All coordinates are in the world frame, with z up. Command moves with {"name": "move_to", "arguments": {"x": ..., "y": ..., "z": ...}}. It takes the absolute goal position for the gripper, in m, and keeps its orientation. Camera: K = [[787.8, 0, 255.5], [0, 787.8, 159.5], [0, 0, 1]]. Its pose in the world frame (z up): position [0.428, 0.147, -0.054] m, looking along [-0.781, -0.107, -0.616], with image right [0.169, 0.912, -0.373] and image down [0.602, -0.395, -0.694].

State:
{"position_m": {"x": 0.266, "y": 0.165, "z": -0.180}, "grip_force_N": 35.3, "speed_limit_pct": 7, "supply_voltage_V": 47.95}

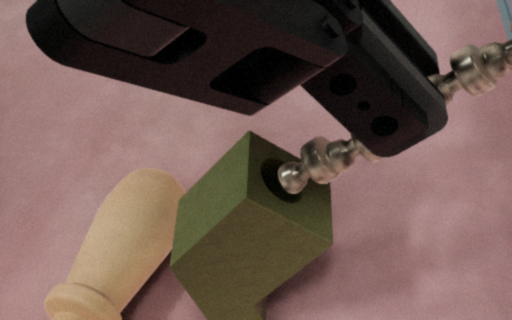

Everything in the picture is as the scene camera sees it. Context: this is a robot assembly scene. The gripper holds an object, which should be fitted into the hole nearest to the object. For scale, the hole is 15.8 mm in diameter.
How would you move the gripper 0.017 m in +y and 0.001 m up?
{"name": "move_to", "arguments": {"x": 0.266, "y": 0.182, "z": -0.179}}
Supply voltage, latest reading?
47.95 V
